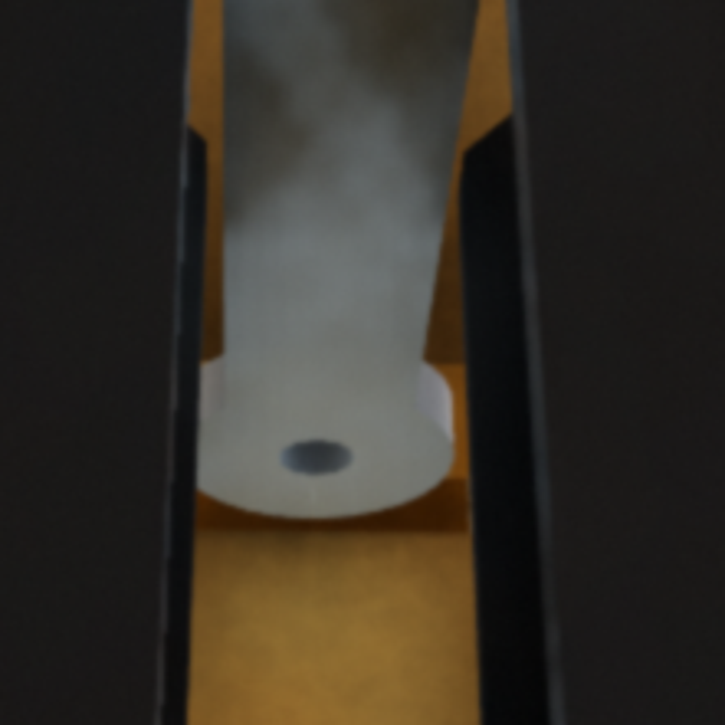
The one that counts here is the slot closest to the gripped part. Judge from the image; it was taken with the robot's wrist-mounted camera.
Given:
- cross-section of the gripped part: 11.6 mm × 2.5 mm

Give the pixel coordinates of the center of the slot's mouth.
(312, 445)

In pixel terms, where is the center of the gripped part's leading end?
(311, 492)

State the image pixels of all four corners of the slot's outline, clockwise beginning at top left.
(128, 360), (496, 365), (501, 533), (120, 529)

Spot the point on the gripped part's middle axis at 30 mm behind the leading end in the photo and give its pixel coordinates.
(341, 97)

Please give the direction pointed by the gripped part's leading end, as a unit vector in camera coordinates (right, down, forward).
[-0.05, 0.60, 0.80]

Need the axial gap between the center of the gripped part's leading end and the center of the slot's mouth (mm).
2.3 mm

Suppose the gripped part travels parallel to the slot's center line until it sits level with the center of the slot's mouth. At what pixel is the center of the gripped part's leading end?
(310, 507)

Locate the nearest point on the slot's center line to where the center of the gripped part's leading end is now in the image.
(313, 429)

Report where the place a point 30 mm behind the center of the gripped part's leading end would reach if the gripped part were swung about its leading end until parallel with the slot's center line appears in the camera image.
(330, 209)

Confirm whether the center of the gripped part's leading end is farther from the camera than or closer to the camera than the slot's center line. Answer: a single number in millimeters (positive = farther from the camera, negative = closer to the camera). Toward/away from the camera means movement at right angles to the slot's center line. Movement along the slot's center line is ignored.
-2.9

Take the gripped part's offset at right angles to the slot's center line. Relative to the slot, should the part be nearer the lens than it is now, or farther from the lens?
Farther

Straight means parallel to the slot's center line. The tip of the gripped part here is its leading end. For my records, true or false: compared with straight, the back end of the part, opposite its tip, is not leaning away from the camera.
False

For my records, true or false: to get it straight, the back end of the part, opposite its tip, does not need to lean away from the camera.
True

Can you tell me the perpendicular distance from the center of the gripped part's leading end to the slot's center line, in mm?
2.9 mm
